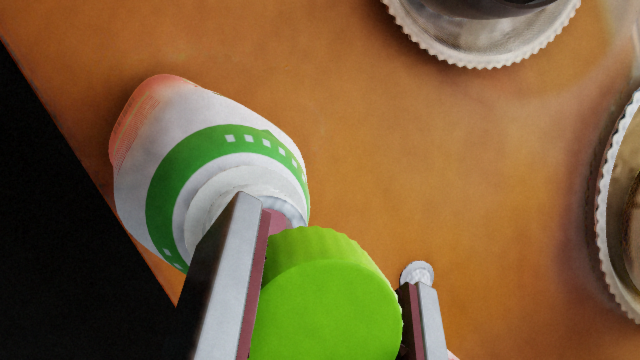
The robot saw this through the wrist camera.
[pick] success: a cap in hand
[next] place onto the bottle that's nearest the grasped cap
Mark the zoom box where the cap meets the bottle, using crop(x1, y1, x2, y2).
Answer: crop(160, 100, 420, 360)
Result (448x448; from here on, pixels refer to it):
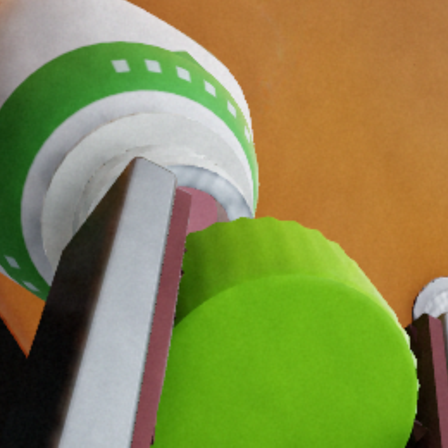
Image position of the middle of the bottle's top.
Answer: (175, 248)
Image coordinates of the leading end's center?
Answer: (248, 345)
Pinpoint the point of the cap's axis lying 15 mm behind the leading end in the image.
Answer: (278, 407)
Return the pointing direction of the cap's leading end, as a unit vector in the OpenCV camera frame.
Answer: [-0.23, -0.23, 0.95]
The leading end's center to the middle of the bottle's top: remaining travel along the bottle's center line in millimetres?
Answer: 33 mm
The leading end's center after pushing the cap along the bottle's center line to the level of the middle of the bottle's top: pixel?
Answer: (174, 253)
